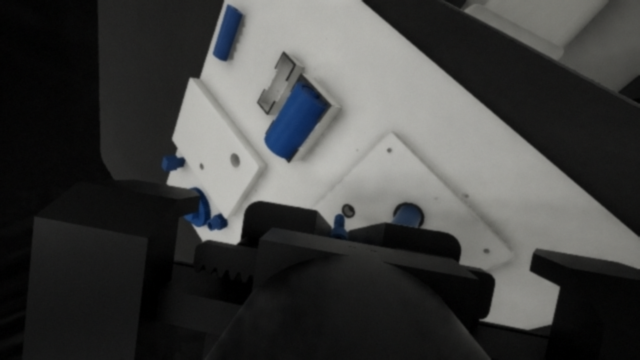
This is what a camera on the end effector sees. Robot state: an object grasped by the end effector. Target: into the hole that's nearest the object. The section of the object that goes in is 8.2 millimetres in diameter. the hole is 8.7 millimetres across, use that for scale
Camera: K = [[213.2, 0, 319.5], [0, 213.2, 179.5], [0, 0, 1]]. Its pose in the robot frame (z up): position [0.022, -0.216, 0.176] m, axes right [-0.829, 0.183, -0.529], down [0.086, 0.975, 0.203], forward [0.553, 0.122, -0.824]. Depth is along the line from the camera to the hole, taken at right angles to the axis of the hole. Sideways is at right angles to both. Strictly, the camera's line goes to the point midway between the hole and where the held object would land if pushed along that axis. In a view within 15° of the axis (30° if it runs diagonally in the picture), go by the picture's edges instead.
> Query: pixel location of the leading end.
(339, 218)
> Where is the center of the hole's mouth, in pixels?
(348, 211)
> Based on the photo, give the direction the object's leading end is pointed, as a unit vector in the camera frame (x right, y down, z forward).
[0.12, -0.38, 0.92]
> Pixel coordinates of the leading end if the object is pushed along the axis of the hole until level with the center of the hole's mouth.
(348, 211)
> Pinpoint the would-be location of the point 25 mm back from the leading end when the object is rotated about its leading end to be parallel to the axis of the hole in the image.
(323, 230)
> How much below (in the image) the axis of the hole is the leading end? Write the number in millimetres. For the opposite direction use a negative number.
0
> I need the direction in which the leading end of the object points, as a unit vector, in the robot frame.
[0.38, -0.24, -0.89]
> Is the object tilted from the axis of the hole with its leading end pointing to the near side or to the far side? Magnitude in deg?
Far side, 12.0 deg
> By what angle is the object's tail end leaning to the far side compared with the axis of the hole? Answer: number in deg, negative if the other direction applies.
-12.0
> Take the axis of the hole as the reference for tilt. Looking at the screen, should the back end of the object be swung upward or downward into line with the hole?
upward
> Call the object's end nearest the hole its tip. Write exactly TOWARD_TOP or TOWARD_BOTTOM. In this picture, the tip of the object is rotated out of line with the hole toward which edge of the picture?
TOWARD_TOP
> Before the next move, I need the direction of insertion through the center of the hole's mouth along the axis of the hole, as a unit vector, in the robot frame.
[0.00, 0.00, -1.00]
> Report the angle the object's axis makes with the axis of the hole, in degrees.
26.6 deg
